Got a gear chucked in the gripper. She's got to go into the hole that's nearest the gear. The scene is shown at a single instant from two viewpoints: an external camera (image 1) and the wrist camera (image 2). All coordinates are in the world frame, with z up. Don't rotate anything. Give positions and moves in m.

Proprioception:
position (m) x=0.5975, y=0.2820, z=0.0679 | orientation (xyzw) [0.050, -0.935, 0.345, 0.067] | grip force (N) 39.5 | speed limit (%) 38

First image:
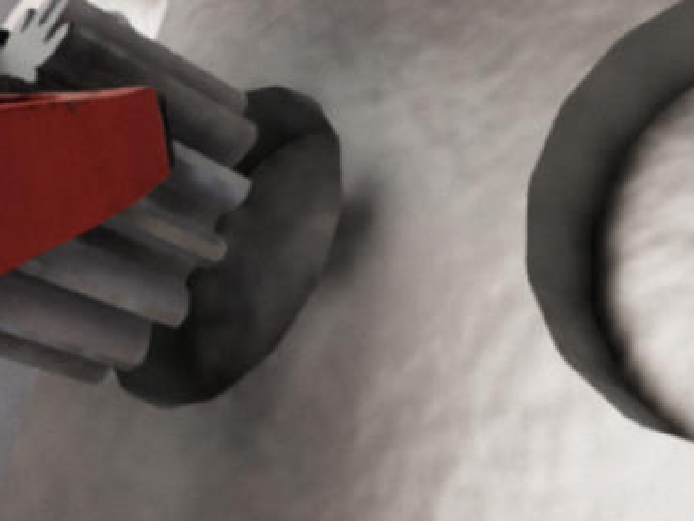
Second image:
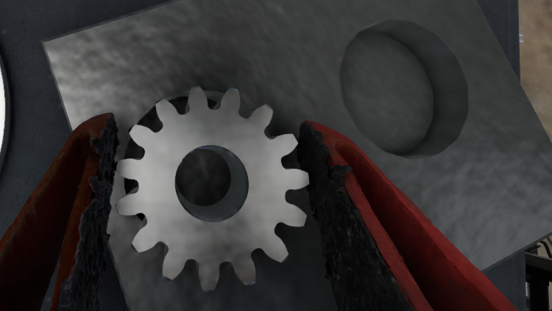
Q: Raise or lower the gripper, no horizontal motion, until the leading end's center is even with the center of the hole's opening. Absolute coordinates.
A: x=0.5975, y=0.2820, z=0.0605
